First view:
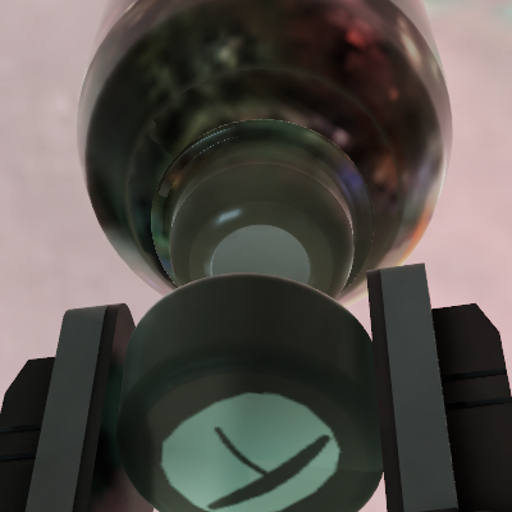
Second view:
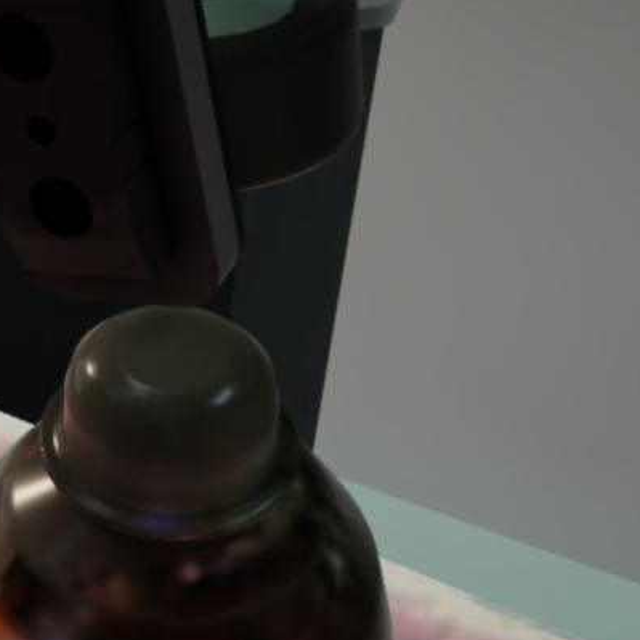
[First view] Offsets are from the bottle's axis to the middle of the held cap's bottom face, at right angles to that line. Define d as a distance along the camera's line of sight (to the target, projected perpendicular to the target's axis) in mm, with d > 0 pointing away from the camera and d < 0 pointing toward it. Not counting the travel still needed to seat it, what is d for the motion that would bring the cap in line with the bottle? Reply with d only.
3.6
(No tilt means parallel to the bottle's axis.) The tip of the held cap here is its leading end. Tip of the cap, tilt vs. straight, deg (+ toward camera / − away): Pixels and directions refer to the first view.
10°
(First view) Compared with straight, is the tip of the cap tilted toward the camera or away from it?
The tip is tilted 10° toward the camera.
